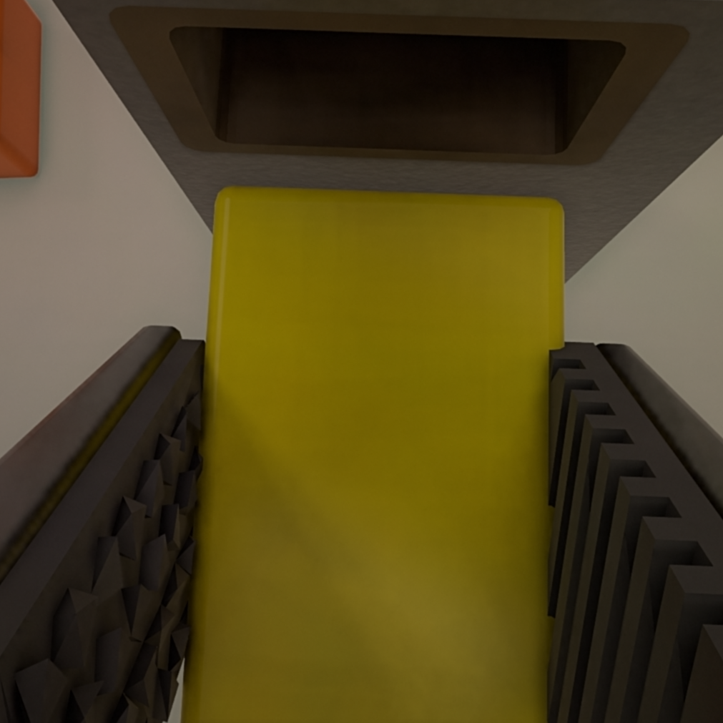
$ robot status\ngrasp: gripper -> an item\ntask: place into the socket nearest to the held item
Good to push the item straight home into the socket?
Not yet. Move the item 9.8 mm toward the viewer. Then push it straight in.

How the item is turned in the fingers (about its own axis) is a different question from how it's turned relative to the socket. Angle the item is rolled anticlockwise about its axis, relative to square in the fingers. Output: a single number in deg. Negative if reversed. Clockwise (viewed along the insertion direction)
-0.7

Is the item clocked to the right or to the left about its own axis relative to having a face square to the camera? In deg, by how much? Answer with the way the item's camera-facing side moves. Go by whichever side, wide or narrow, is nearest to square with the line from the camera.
right, 1.4°

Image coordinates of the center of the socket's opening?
(392, 100)

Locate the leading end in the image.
(387, 219)

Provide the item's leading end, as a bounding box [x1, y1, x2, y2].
[213, 179, 568, 250]

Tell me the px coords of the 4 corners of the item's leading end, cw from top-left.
(213, 179), (568, 192), (525, 250), (243, 240)

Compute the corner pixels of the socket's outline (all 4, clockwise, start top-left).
(163, 25), (633, 41), (562, 155), (218, 143)

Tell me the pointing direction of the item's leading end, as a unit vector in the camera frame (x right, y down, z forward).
[0.04, -0.99, 0.15]

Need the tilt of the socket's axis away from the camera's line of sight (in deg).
63.9°

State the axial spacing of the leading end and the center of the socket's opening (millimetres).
6.7 mm

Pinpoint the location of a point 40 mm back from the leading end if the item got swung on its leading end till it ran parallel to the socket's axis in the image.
(368, 676)

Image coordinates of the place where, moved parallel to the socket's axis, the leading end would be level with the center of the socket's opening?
(389, 149)

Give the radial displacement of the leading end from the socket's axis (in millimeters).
9.8 mm
